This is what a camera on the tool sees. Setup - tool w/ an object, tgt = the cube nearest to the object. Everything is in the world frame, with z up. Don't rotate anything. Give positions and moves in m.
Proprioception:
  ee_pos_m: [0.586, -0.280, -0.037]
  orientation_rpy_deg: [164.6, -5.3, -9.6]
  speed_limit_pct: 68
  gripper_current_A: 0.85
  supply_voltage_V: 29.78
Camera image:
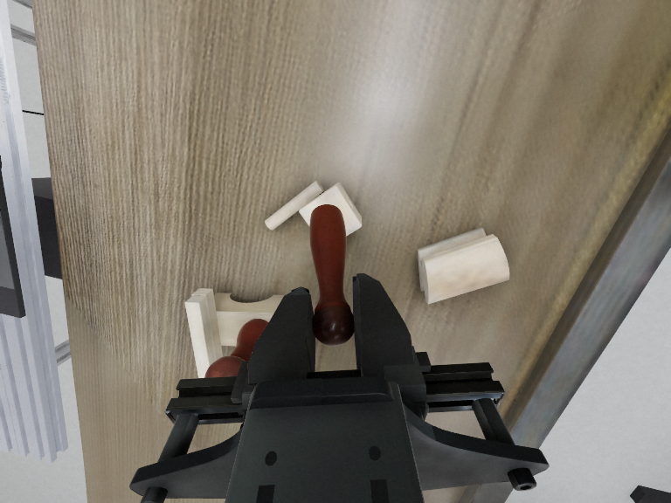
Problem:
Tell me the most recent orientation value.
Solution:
[164.6, -5.3, -9.6]
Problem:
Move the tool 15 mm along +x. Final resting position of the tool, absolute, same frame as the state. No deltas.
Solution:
[0.601, -0.280, -0.037]
